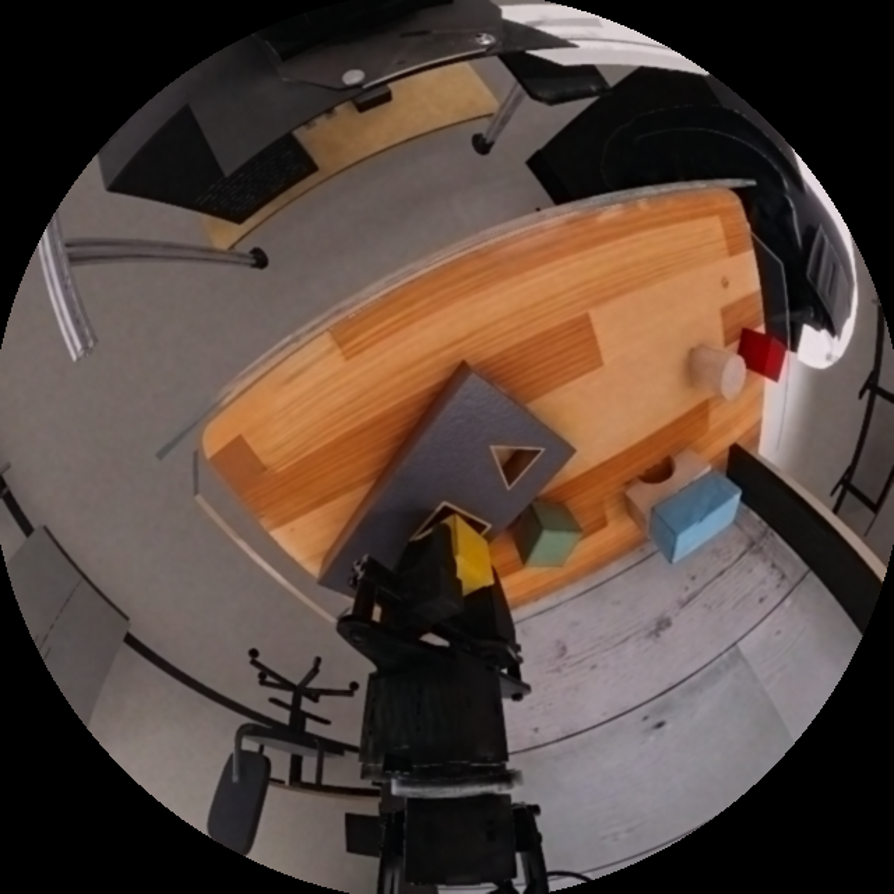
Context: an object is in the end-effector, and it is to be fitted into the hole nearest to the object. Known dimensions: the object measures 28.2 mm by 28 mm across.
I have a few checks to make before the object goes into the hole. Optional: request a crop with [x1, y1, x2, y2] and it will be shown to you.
[380, 470, 530, 620]
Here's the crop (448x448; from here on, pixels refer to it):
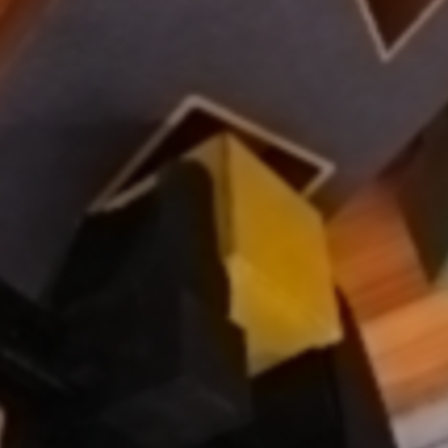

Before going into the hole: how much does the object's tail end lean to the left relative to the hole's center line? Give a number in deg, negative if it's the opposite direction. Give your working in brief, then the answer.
Leading end at (212, 209)
10 mm back along its center line: (215, 249)
If it were straight, that would be at (219, 249)
The difference has a component of 4.8 px to the left
At about 5.92 px/mm, that's 4.8 / 5.92 = 0.8 mm
Its tail end leans asin(0.8 / 10) = 5° that way, so its leading end points to the right
So: 5

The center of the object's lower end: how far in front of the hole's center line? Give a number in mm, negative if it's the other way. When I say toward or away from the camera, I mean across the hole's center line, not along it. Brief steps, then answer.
Leading end at (212, 209), hole at (211, 191)
Gap along the axis ≈ 1.5 mm
Pushed straight in, it lands at (211, 204)
Its miss has a component of 12.4 px away from the viewer
Scale that way ≈ 3.99 px/mm
Offset = 12.4 / 3.99 = 3.1 mm
So: -3.1

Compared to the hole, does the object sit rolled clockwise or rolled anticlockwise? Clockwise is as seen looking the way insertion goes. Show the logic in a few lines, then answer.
Across its leading end, its midline runs from (154, 245) to (275, 171)
Matched to the hole, that would run from (167, 253) to (261, 161)
So it's rolled about 14° clockwise
So: clockwise

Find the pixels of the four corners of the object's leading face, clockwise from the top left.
(101, 204), (223, 124), (322, 212), (203, 282)

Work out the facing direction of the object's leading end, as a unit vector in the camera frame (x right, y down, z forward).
[-0.03, -0.46, 0.89]
